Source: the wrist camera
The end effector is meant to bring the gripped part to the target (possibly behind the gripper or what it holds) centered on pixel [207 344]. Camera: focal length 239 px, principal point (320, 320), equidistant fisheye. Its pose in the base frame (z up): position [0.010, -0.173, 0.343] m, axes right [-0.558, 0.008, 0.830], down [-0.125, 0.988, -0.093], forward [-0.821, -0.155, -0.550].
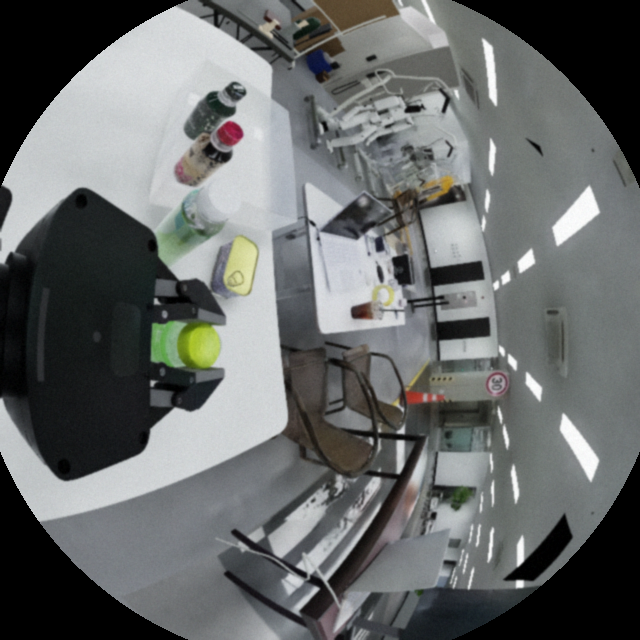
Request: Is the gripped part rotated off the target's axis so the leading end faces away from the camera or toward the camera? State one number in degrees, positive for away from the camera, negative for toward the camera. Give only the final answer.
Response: -15

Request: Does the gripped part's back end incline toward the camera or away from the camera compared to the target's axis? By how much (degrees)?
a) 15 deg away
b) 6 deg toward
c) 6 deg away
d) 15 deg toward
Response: a

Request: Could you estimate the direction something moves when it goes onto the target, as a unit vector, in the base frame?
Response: [0.00, 0.00, -1.00]
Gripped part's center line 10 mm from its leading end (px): (204, 345)
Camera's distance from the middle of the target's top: 18.2 cm

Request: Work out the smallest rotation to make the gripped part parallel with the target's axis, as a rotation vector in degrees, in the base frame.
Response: [1, 15, 0]
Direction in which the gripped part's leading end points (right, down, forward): [-0.95, 0.05, 0.32]

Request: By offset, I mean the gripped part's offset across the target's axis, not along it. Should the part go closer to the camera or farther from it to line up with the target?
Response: Farther
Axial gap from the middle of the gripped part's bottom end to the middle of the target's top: 9 mm
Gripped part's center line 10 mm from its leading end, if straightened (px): (201, 345)

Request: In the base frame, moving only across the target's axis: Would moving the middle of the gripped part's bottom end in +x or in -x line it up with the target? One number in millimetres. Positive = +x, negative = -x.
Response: -15
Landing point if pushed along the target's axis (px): (189, 345)
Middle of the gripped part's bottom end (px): (194, 345)

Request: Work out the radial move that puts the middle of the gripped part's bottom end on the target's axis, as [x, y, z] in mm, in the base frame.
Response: [-15.3, -1.5, 0.0]
